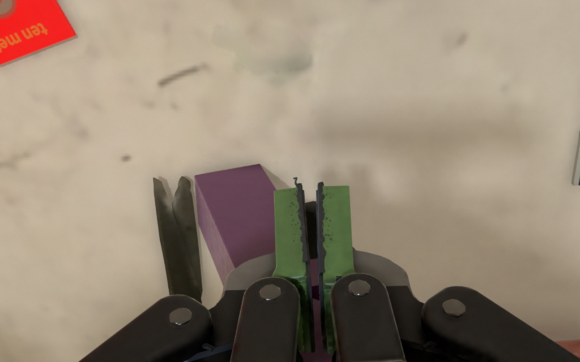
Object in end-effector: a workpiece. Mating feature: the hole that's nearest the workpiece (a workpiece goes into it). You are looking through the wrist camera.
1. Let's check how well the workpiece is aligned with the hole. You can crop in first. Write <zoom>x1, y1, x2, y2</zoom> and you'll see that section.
<zoom>220, 160, 410, 350</zoom>
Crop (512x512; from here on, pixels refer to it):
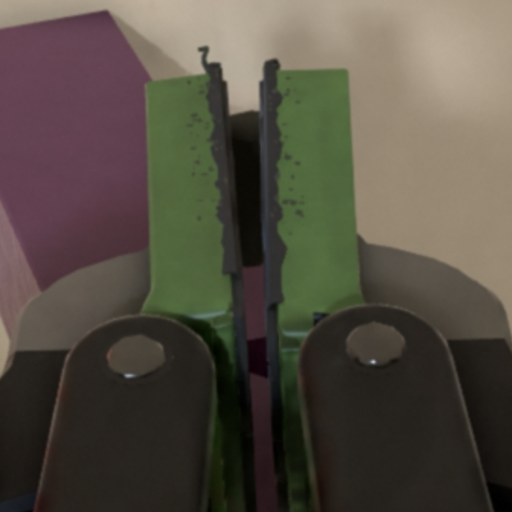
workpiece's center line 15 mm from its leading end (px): (252, 136)

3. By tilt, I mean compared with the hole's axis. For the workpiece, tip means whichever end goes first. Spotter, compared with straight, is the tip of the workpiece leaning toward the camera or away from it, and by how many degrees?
Toward the camera, 7°

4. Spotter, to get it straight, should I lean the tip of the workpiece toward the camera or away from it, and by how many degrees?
Away from the camera, 7°
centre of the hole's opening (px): (266, 356)

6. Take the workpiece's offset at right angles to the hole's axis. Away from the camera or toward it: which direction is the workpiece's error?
Toward the camera.

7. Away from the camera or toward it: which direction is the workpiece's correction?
Away from the camera.
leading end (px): (246, 259)

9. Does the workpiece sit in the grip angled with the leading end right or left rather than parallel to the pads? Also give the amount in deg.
left, 4 degrees
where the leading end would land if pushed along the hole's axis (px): (241, 365)
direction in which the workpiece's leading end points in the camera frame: [-0.02, 0.90, 0.44]
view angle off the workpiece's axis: 57 degrees
